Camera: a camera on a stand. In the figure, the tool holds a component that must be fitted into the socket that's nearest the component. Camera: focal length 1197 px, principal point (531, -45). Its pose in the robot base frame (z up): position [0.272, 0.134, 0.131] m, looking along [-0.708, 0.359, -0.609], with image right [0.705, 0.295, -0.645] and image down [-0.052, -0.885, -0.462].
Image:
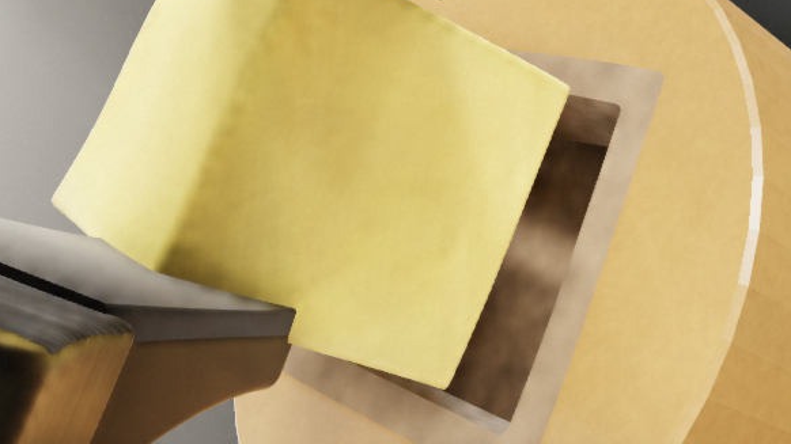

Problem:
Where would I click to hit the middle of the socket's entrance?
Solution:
(457, 229)
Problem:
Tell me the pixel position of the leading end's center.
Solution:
(432, 199)
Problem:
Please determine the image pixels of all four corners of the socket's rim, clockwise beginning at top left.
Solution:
(418, 71), (626, 102), (507, 438), (306, 342)
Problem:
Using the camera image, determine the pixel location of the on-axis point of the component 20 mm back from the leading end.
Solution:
(287, 137)
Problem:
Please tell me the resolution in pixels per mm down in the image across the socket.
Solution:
8.8
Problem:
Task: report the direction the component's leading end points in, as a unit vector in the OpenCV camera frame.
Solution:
[0.72, 0.44, 0.53]
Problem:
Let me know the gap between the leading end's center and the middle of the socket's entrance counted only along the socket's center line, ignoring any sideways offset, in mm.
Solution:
4.2
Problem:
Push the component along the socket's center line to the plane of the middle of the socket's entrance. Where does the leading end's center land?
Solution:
(457, 211)
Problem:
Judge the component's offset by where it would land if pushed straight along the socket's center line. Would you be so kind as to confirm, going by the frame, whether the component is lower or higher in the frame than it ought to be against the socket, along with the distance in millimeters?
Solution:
Higher, 1.8 mm
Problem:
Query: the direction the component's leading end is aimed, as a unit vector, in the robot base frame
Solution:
[0.11, 0.02, -0.99]
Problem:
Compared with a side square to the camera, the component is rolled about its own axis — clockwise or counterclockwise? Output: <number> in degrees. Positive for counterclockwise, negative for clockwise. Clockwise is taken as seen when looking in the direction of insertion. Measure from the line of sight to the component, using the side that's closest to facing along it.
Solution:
0
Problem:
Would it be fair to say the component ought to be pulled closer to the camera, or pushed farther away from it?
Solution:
pulled
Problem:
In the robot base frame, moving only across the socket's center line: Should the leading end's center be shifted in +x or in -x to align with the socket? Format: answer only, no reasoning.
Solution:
+x
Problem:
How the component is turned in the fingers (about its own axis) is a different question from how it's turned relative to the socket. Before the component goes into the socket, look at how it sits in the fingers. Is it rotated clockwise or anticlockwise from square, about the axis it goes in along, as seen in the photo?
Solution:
It's rotated clockwise from square.
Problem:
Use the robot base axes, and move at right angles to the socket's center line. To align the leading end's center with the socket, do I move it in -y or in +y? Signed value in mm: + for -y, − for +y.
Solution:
2.0
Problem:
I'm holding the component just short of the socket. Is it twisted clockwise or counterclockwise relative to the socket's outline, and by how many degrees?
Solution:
Clockwise, 5 degrees.
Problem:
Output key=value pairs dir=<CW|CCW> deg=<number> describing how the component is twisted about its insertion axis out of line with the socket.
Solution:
dir=CW deg=5
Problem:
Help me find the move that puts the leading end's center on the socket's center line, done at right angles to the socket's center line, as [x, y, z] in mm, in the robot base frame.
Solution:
[0.9, -2.0, 0.0]
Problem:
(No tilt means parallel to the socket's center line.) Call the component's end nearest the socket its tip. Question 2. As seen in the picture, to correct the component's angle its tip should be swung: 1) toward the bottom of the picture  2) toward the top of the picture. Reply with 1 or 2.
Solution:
1
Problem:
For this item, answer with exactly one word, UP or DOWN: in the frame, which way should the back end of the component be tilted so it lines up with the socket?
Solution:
UP
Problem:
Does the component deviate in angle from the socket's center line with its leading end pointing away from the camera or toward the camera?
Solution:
Toward
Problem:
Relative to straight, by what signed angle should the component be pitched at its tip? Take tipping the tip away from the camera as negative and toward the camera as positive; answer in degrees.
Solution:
-6°
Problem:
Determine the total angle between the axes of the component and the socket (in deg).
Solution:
6
